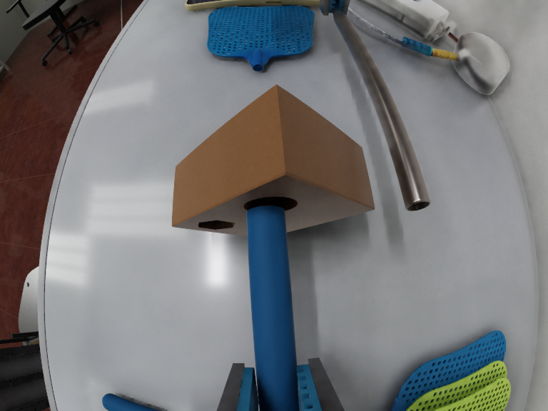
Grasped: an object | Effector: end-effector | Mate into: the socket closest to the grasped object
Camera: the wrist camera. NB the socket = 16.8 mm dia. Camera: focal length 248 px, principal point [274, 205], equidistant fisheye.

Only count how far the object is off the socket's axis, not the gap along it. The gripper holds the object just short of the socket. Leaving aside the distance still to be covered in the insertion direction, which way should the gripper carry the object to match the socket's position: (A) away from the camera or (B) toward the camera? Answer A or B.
B
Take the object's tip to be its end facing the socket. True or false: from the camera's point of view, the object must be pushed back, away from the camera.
False
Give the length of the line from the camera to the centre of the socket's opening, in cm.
7.7 cm
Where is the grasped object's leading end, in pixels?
[265, 211]
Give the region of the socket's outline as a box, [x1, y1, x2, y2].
[243, 196, 297, 213]
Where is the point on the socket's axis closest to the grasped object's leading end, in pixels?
[270, 208]
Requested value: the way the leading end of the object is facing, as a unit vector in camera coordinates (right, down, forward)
[-0.07, -0.94, 0.33]
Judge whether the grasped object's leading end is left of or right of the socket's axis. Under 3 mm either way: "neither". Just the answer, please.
neither
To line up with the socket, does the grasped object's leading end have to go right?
yes
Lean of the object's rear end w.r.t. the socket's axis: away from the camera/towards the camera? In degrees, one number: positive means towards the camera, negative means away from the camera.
2
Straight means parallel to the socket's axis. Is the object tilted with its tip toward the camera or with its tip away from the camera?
It's tilted 2° with its tip away from the camera.
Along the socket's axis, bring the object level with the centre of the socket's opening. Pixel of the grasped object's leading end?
[265, 208]
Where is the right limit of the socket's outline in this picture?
[297, 204]
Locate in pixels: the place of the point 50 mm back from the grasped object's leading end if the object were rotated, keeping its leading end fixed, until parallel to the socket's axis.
[276, 368]
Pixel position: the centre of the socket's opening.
[270, 205]
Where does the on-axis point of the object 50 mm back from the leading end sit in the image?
[276, 370]
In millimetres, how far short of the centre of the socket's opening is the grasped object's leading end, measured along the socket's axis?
1 mm
